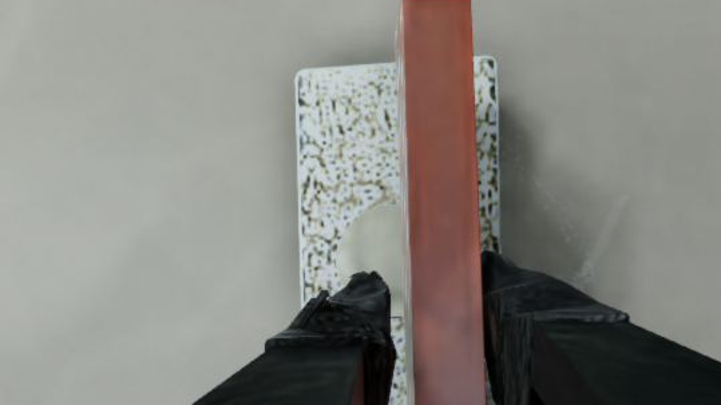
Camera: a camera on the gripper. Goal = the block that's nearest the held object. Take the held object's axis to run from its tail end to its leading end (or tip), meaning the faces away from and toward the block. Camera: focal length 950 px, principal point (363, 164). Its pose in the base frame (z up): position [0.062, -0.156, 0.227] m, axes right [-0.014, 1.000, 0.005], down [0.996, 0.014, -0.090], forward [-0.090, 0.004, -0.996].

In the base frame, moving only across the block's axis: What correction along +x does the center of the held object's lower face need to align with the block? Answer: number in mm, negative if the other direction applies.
-1.1
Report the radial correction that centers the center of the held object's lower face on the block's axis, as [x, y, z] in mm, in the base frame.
[-1.1, -4.6, 0.0]
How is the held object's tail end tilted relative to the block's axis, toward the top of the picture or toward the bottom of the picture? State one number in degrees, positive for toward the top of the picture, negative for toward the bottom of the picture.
0
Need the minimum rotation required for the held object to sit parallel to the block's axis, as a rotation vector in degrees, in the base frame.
[0, 0, 0]
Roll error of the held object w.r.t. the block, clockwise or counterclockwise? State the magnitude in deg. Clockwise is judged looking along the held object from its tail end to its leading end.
counterclockwise, 1°
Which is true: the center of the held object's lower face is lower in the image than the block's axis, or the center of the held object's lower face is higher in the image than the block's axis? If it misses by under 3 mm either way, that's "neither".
neither
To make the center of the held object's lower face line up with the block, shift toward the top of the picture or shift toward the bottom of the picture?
up
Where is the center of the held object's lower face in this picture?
(432, 261)
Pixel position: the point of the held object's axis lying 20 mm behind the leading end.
(442, 264)
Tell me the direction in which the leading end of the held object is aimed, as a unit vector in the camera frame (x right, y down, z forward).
[0.00, 0.08, 1.00]
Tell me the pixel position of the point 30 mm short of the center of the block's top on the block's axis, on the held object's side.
(407, 254)
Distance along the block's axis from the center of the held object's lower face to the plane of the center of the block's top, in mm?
Can't tell exactly from nearly end-on: about 8 to 26 mm. A side view would help.
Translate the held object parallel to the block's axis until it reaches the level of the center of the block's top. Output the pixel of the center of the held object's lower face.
(424, 260)
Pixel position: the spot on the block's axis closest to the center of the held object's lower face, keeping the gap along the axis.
(403, 254)
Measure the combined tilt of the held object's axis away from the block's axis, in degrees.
0°
